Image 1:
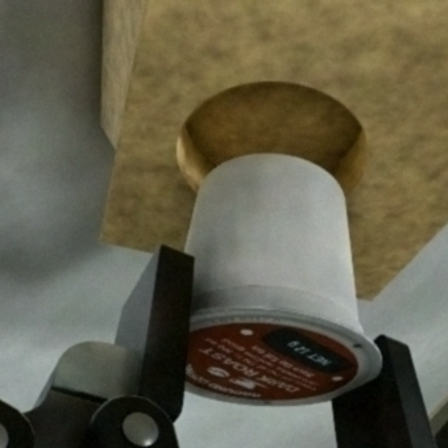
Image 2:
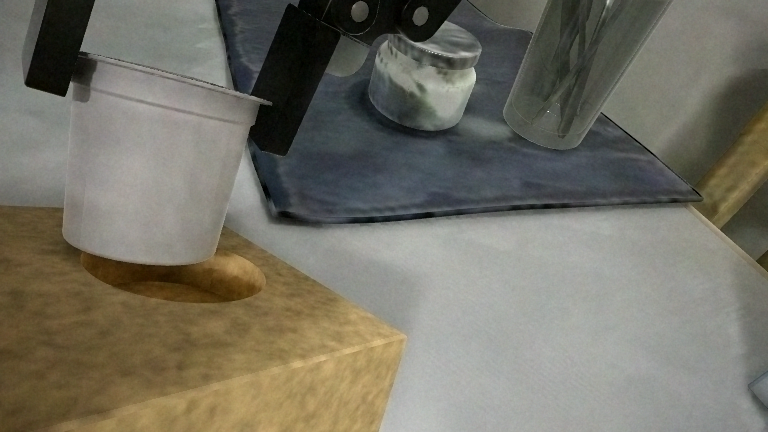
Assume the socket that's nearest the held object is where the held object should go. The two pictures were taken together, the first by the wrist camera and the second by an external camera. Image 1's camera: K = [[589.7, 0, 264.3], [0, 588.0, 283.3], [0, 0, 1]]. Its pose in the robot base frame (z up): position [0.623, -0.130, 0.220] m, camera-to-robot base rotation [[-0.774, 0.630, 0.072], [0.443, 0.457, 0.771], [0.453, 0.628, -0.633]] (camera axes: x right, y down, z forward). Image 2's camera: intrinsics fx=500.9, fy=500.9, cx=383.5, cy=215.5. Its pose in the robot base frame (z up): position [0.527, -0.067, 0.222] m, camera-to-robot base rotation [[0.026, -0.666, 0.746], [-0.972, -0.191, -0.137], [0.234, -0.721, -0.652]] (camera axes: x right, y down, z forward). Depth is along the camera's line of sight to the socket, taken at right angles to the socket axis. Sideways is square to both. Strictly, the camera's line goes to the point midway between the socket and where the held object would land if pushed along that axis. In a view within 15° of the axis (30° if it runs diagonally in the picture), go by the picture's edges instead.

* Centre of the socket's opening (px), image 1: (272,160)
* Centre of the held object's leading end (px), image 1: (271,202)
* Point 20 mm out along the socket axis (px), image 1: (270,226)
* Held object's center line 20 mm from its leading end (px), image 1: (267,269)
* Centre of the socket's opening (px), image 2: (179,265)
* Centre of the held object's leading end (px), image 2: (143,243)
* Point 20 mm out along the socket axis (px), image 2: (195,192)
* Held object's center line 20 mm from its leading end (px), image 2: (156,171)
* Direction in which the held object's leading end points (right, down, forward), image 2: [-0.24, 0.96, 0.14]
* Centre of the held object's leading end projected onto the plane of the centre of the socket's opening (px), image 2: (142,249)
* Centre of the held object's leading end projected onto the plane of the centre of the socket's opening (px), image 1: (271,197)
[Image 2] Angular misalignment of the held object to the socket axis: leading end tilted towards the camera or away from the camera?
Towards
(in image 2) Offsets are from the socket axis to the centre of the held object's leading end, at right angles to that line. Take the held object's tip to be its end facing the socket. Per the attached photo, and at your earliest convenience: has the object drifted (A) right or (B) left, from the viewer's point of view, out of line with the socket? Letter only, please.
B
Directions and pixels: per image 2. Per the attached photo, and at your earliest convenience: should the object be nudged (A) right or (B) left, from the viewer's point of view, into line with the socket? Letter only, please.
A
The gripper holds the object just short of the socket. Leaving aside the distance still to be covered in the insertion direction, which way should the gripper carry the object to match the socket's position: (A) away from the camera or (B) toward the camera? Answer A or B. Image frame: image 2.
B
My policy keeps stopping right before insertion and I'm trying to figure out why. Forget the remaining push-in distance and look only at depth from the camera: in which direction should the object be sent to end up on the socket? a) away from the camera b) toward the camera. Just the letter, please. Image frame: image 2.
b
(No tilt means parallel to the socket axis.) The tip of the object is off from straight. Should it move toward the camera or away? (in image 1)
away
